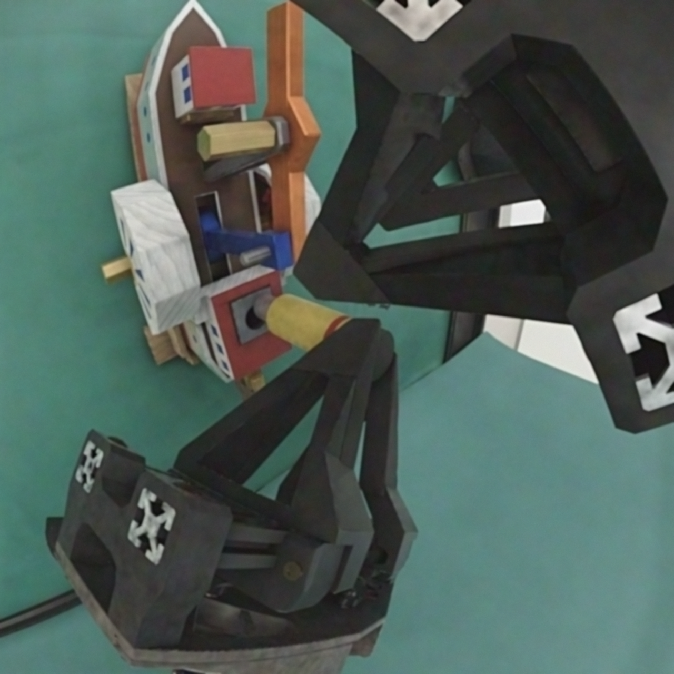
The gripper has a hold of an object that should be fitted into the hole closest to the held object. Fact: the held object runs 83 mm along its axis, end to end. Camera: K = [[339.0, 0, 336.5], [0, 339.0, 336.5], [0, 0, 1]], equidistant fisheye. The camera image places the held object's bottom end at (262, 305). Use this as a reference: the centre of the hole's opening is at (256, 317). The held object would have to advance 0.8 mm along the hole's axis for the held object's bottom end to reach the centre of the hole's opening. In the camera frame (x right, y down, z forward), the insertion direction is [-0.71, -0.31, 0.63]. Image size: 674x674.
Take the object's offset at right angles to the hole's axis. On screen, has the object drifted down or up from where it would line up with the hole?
Up
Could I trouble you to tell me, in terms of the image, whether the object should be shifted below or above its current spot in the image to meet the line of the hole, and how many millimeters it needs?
Below, 7.4 mm
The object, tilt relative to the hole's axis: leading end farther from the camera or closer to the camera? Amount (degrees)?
1.2° farther
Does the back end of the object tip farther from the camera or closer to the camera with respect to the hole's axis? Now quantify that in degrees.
1.2° closer
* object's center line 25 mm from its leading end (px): (288, 317)
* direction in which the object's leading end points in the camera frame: [-0.70, -0.30, 0.65]
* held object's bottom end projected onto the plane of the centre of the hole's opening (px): (261, 305)
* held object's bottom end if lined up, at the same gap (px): (257, 317)
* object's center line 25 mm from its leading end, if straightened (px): (289, 317)
